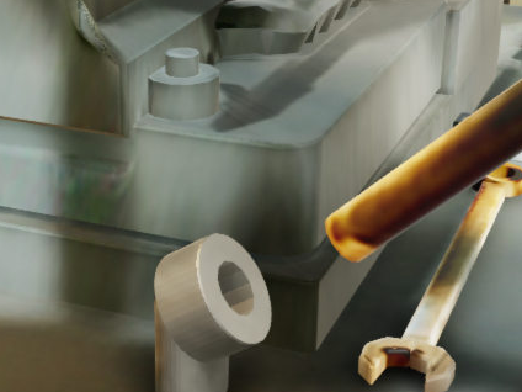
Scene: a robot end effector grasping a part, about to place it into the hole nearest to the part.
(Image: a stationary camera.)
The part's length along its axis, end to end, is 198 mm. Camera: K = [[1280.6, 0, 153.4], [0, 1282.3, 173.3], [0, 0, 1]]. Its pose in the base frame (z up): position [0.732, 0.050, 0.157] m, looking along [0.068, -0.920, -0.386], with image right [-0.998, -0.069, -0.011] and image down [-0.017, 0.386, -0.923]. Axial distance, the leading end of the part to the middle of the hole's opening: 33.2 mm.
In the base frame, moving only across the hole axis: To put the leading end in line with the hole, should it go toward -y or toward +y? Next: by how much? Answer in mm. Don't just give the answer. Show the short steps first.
Move toward the bottom of the picture ≈ 0.4 mm, along [-0.42, 0.42, -0.80]
Move away from the viewer ≈ 0.4 mm, along [-0.46, -0.86, -0.21]
y: 0.4 × 0.42 + 0.4 × -0.86 = -0.2 mm
Final answer: 0.2 mm -y

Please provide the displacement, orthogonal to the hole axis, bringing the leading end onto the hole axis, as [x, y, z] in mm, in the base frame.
[-0.4, -0.2, -0.4]

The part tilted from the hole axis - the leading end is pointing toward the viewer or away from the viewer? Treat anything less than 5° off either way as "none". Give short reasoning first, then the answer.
If it were straight, the part would be seen about 64° from end-on
It's seen about 62° from end-on
Its back end leans 64 - 62 = 2° toward the viewer, so its leading end points away from the viewer
Final answer: none

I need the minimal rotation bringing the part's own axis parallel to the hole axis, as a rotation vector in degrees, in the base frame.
[-3, -9, 0]
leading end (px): [344, 238]
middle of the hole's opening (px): [236, 288]
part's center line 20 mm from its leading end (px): [407, 194]
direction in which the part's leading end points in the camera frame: [-0.65, 0.53, 0.54]
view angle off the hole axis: 59°
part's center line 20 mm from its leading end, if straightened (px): [416, 206]
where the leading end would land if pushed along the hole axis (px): [234, 287]
